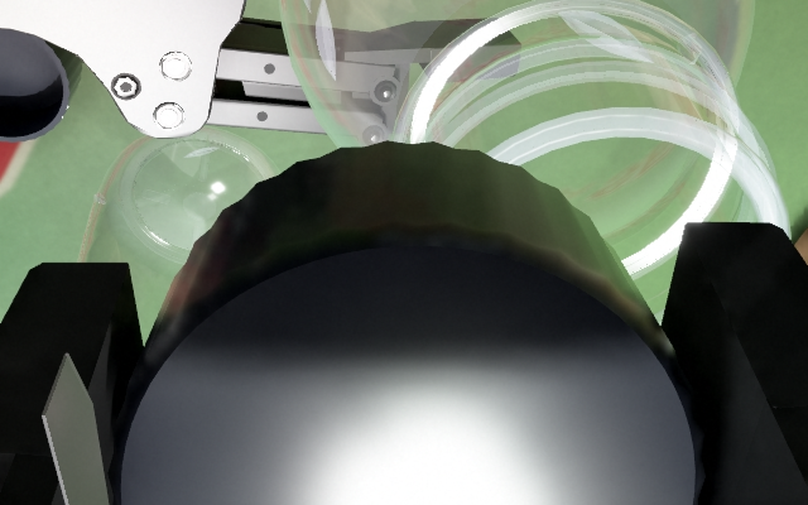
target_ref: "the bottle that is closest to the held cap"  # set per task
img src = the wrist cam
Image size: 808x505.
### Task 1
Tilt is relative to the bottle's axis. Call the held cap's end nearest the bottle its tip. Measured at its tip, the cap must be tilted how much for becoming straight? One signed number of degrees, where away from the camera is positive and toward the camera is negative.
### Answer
-13°
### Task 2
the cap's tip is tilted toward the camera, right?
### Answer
no
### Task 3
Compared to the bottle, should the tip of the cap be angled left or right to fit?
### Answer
Right.
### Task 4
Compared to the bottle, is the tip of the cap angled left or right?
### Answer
Left.
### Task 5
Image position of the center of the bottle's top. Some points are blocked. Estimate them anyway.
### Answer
[603, 283]
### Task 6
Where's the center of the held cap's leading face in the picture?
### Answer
[401, 373]
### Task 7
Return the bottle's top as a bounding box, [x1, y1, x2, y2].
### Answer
[416, 116, 794, 415]
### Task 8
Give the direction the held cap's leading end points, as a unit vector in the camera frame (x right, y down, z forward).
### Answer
[-0.04, -0.39, 0.92]
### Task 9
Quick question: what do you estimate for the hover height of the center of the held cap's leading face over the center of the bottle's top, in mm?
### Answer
7.7 mm
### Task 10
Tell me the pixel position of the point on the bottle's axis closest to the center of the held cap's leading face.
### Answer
[623, 341]
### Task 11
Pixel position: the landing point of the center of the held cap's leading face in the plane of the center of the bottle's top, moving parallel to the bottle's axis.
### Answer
[398, 313]
